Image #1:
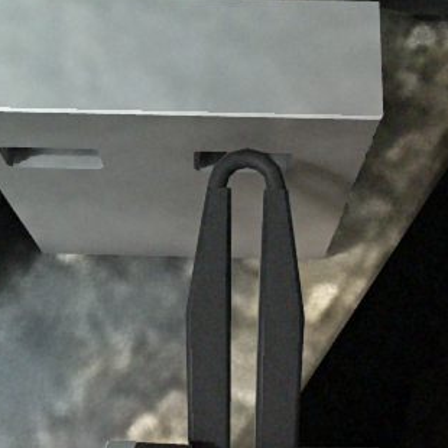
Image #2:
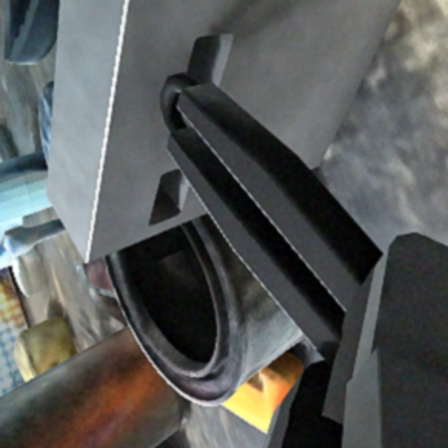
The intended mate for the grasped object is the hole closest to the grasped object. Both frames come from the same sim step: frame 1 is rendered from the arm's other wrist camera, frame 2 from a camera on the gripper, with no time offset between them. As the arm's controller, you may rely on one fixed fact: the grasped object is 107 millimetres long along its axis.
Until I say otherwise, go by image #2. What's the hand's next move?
Move the grasped object 8 mm to the right and 8 mm further from the camera. Then slide it straight in.
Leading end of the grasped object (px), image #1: (247,148)
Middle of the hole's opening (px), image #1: (243,162)
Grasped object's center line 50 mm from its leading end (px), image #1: (243,399)
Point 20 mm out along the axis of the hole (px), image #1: (241,251)
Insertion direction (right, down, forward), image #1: [0.03, -0.96, 0.28]
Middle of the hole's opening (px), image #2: (205,74)
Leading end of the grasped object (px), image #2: (164,86)
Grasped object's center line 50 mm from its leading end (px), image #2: (321,269)
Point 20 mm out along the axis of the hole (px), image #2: (257,130)
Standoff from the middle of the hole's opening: 2 mm
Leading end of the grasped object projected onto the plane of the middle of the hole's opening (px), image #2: (159,80)
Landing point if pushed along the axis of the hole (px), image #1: (247,139)
